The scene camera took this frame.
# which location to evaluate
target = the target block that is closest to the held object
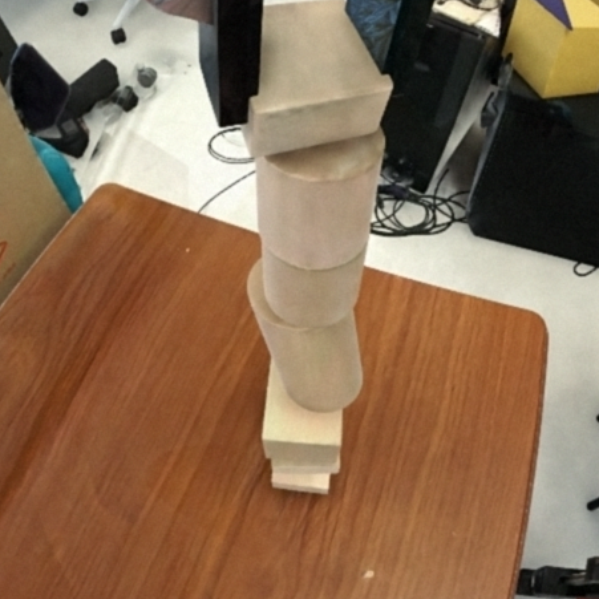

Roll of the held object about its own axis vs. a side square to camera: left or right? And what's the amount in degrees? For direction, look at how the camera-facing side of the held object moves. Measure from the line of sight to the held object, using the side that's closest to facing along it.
25 degrees right
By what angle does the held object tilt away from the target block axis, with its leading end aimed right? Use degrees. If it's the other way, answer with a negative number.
-5
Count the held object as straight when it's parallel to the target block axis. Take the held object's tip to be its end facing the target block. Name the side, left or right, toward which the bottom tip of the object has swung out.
left
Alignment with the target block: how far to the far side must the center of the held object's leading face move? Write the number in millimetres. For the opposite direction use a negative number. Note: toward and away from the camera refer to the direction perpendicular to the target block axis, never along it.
-7.4
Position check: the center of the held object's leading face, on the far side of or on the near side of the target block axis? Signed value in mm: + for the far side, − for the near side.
7.4
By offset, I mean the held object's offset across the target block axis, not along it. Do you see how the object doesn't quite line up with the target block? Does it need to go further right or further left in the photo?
It needs to go further right.
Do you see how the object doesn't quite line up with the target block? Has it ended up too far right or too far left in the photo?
It's ended up too far left.
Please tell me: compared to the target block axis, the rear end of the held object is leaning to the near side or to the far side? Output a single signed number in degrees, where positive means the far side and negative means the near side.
-11
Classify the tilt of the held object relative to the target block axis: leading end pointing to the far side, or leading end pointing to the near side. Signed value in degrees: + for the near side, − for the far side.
-11
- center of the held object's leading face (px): [296, 94]
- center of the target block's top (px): [320, 133]
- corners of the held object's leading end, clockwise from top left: [217, 59], [332, 42], [381, 133], [250, 160]
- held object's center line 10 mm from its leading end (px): [301, 62]
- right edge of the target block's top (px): [385, 137]
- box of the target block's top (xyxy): [254, 95, 385, 179]
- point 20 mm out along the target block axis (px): [327, 54]
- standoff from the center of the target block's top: 4.6 mm
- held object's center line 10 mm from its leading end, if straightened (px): [297, 56]
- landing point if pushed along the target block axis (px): [295, 111]
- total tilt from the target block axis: 13 degrees
